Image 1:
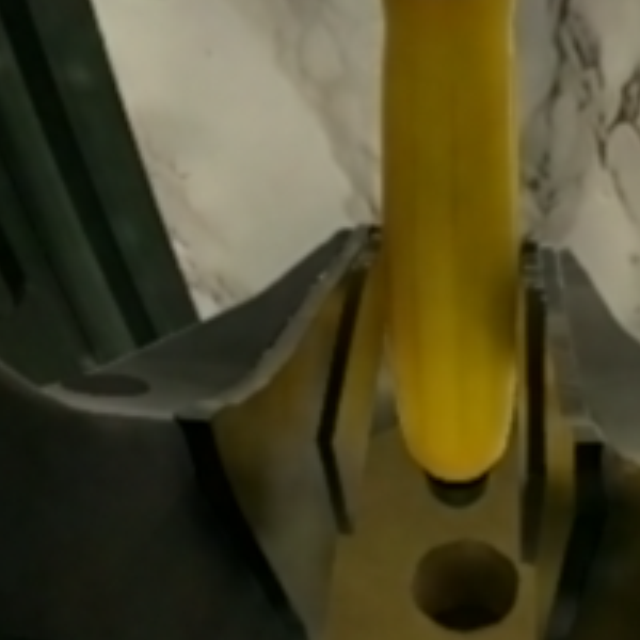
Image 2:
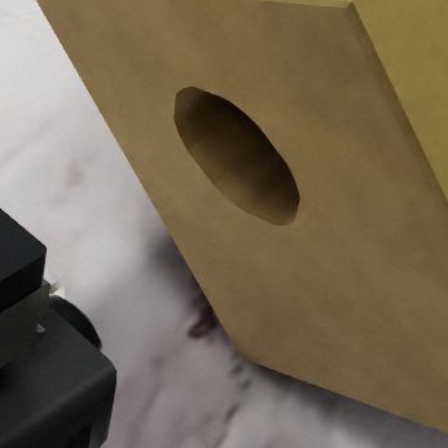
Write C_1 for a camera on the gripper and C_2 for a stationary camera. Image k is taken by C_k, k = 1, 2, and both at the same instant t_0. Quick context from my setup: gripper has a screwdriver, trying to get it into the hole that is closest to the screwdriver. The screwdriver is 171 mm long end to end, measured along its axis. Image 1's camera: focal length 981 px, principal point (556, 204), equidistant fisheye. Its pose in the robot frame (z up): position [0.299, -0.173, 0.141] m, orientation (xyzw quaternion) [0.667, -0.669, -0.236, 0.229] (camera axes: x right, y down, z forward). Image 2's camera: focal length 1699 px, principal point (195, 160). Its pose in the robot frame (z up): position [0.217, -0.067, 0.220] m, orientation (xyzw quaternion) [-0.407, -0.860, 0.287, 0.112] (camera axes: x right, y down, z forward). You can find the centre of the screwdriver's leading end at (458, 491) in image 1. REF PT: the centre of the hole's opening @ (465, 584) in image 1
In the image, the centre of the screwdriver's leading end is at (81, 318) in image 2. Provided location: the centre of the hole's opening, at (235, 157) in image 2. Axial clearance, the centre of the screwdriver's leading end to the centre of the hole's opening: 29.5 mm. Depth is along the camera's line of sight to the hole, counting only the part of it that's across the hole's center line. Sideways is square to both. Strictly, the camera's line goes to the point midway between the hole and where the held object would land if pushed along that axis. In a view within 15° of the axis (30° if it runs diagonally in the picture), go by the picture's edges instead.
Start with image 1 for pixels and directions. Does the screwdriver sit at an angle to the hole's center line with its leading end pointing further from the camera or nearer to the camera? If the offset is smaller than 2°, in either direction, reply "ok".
ok
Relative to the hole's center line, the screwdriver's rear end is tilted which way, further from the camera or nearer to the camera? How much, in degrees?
Further, 1.0°
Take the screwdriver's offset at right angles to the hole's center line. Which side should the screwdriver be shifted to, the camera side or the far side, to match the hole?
The camera side, 3.3 mm.
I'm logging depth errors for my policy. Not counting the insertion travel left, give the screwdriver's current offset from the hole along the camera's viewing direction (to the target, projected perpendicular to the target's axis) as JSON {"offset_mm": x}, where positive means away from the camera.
{"offset_mm": 3.3}
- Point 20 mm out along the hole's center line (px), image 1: (463, 533)
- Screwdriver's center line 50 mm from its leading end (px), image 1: (452, 294)
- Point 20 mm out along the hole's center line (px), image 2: (127, 252)
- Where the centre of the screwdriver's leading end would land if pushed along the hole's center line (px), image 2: (240, 175)
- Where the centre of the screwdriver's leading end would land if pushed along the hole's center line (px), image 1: (461, 571)
